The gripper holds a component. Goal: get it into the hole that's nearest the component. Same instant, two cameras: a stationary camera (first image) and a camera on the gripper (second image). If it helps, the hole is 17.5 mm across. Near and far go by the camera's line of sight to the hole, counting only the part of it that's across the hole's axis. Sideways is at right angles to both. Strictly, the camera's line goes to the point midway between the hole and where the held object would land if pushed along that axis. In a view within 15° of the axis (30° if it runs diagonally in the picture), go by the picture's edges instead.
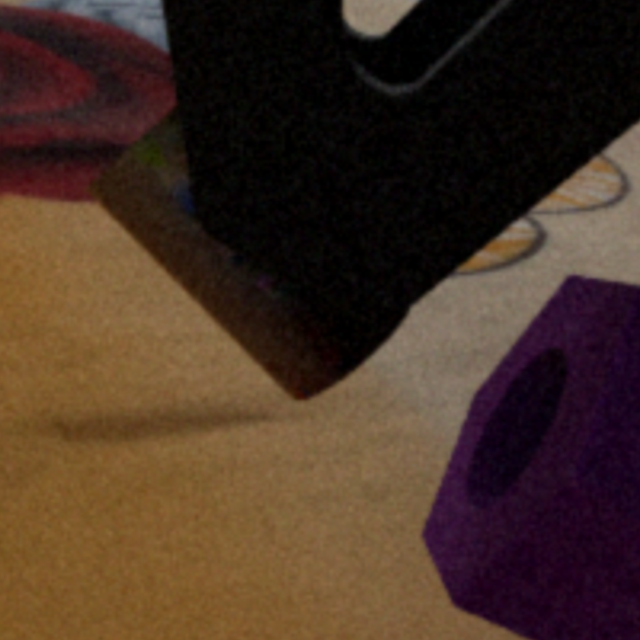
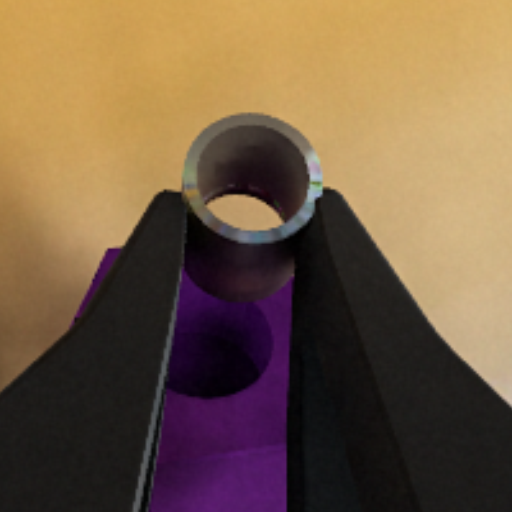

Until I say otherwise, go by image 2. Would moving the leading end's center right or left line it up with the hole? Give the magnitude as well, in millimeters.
left, 2.7 mm

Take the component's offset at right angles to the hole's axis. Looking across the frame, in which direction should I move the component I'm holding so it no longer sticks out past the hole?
To the left.

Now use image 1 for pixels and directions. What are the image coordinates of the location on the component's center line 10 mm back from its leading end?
(265, 245)

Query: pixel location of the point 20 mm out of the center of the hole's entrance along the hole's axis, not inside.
(317, 308)

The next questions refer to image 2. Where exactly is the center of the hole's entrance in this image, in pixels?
(203, 337)

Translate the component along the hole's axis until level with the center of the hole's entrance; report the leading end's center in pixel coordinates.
(226, 325)

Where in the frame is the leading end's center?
(238, 242)

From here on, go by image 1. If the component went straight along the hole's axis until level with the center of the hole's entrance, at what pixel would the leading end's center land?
(498, 432)

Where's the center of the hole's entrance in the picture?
(513, 428)

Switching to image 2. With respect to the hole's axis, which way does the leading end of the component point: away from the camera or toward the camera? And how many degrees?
away, 21°

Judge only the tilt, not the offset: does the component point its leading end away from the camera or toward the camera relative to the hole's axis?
away

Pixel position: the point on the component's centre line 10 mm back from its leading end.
(245, 211)

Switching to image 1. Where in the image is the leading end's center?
(351, 344)

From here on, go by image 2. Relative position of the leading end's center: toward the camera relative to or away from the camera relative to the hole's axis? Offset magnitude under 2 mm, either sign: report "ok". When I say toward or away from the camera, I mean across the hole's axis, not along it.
away

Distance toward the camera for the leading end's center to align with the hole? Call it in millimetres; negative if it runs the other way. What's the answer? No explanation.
2.4

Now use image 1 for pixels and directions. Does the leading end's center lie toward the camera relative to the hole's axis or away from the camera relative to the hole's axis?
away

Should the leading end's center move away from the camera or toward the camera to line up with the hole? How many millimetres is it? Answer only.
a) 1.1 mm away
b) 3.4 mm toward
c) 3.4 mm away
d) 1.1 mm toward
b

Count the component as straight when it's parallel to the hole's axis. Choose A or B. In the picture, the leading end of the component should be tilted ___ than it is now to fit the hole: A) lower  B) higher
B

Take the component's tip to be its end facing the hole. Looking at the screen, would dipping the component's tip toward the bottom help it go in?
No
